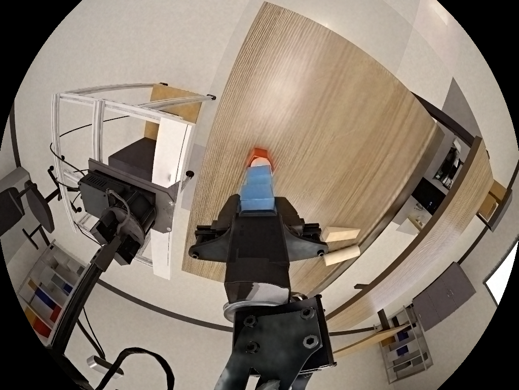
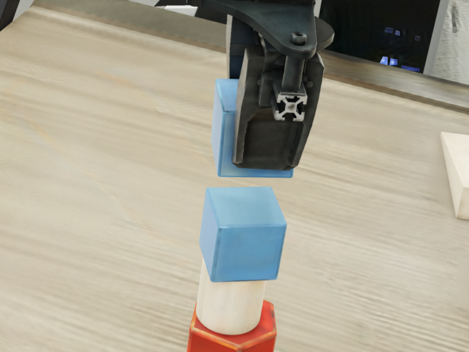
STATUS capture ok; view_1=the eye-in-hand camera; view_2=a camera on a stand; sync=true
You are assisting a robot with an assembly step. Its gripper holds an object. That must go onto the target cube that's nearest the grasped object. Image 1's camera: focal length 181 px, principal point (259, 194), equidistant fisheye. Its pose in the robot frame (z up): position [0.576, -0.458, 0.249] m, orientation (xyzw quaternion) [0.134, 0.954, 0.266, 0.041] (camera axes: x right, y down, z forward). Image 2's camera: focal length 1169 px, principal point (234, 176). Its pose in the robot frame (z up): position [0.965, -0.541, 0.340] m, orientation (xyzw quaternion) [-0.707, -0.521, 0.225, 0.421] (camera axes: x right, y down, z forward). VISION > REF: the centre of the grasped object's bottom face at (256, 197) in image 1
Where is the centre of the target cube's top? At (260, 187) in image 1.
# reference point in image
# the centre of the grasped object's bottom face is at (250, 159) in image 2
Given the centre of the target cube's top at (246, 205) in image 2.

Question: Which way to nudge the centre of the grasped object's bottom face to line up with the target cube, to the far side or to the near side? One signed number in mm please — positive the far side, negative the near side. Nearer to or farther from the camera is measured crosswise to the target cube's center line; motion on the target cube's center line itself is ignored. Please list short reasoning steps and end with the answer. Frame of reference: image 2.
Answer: Image 2: leading end at (250, 159), target cube at (246, 205)
Image 1: leading end at (256, 197), target cube at (260, 187)
Let g be the gap along the axis, d the offset away from image 2's camera, and s the offset to the right in image 2
s ≈ -0.9 mm
In image 2 it looks 18.4 mm out along the axis: 0.83 g + 0.56 d = 18.4
In image 1 it looks -3.6 mm across the axis (right is positive): 0.98 d - 0.18 s = -3.6
Solving: g = 24.8 mm, d = -3.8 mm
=> +3.8
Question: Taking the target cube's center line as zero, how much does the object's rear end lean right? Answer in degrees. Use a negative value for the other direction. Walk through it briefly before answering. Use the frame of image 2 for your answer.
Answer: Leading end at (250, 159)
10 mm back along its center line: (252, 137)
If it were straight, that would be at (254, 138)
The difference has a component of 1.2 px left
At about 2.51 px/mm, that's 1.2 / 2.51 = 0.5 mm
Its rear end leans asin(0.5 / 10) = 3° that way, so its leading end points right
=> -3
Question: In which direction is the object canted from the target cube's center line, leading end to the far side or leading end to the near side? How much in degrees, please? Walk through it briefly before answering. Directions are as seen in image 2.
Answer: Leading end at (250, 159)
10 mm back along its center line: (252, 137)
If it were straight, that would be at (254, 138)
The difference has a component of 0.6 px to the far side
At about 1.29 px/mm, that's 0.6 / 1.29 = 0.5 mm
Its rear end leans asin(0.5 / 10) = 3° that way, so its leading end points to the near side
=> Near side, 3°
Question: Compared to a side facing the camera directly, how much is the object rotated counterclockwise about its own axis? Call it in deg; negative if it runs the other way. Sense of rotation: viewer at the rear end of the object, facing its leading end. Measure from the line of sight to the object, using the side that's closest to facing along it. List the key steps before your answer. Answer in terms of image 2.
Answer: Across its leading end, its midline runs from (213, 158) to (287, 160)
Square to the camera, that would run from (213, 155) to (288, 163)
So it's rolled about 9° counterclockwise
=> +9
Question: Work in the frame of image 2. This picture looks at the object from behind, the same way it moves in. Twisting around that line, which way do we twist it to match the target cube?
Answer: Counterclockwise.
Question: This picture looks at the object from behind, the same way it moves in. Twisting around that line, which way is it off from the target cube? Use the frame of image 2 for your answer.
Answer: Clockwise.
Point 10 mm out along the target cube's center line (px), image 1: (260, 191)
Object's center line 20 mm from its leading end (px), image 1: (257, 208)
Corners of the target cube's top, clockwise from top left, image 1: (245, 177), (271, 174), (273, 196), (249, 199)
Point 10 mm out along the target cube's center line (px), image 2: (249, 185)
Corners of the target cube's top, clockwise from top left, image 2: (205, 186), (272, 185), (288, 224), (218, 226)
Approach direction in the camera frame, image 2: [-0.12, 0.83, 0.54]
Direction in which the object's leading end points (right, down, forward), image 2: [-0.08, 0.86, 0.50]
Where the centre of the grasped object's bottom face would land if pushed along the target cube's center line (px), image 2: (243, 209)
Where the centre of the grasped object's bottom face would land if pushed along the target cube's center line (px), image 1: (257, 185)
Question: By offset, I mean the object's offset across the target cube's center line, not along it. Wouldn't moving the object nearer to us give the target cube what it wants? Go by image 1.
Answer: No
